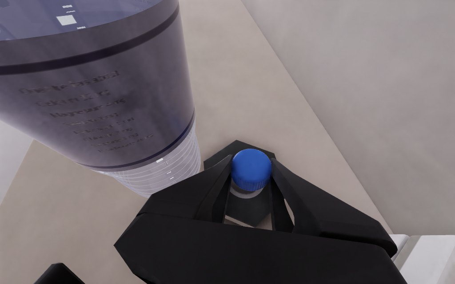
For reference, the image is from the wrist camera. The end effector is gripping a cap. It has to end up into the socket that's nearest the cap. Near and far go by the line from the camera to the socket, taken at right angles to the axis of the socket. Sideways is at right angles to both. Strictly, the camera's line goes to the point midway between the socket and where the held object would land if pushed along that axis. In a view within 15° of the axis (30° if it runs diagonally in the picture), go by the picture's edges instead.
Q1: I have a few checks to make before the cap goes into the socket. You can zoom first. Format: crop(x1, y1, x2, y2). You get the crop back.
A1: crop(200, 120, 300, 220)
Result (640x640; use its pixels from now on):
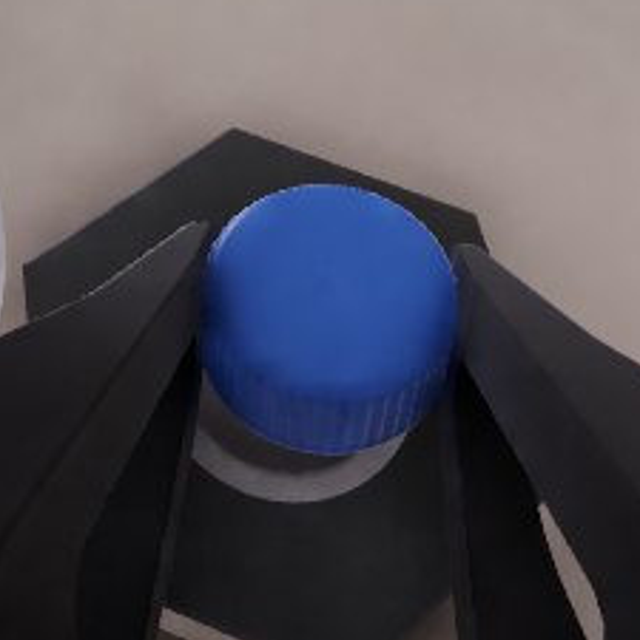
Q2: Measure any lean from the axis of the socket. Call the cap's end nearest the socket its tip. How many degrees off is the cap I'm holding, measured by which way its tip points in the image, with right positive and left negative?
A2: 9.9°
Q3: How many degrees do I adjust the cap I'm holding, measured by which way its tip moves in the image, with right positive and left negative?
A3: -9.9°
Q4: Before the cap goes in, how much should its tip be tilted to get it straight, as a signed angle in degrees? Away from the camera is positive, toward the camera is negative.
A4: +3.3°
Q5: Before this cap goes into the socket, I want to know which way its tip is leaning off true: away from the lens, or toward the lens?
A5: Toward the lens
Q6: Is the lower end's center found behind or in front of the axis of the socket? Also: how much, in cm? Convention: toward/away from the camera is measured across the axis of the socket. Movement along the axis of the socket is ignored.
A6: 0.3 cm in front
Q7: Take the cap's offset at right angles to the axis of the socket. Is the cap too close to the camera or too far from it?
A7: Too close
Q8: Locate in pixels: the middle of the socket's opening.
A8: (285,365)
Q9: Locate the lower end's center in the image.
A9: (322,337)
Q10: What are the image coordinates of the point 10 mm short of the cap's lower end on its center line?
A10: (327,295)
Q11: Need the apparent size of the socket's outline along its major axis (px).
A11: 218
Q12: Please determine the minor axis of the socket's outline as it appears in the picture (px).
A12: 200
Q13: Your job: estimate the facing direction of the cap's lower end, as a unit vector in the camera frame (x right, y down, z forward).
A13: [0.05, 0.63, 0.77]
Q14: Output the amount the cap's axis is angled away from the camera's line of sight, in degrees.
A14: 28.6
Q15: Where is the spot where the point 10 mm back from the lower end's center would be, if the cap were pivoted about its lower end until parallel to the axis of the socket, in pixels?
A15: (339,305)
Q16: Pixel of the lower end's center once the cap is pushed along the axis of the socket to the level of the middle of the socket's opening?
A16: (291,393)
